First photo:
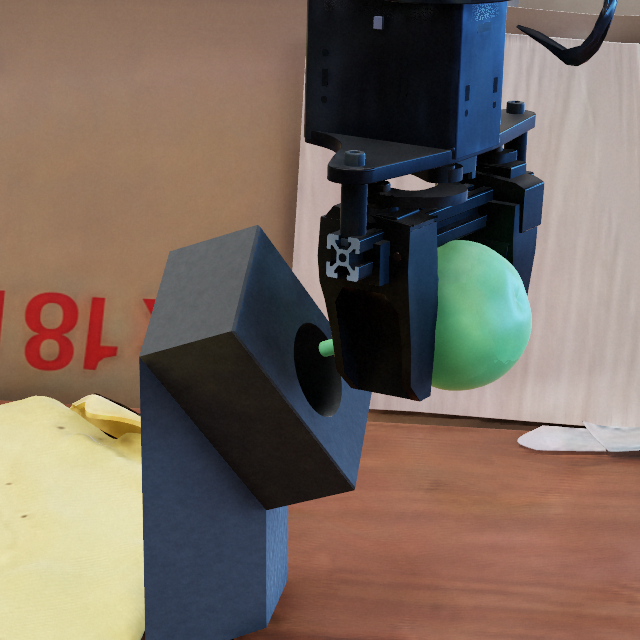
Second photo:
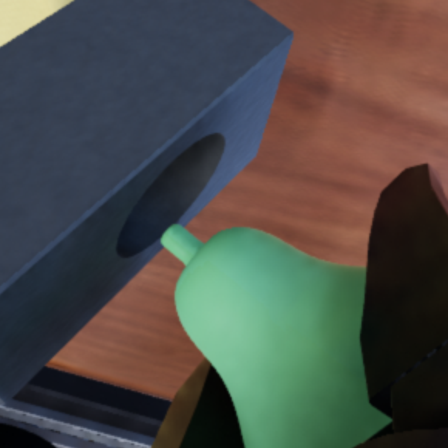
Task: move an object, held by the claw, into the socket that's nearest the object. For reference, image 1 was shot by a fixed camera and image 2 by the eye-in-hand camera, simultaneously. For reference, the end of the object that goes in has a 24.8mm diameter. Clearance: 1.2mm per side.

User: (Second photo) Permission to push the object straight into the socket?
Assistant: No. Shift the object 5.2 mm up in the image and 3.2 mm away from the camera. Then guide it straight in.
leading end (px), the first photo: (321, 349)
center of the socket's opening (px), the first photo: (318, 369)
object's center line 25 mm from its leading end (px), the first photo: (400, 329)
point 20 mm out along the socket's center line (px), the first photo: (380, 353)
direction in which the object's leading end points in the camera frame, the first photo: [-0.87, 0.23, 0.44]
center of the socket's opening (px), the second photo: (173, 196)
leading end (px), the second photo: (167, 231)
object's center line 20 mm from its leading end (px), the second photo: (260, 309)
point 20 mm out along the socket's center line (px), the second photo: (262, 269)
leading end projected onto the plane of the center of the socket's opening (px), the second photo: (149, 216)
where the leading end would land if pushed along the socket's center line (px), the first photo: (308, 353)
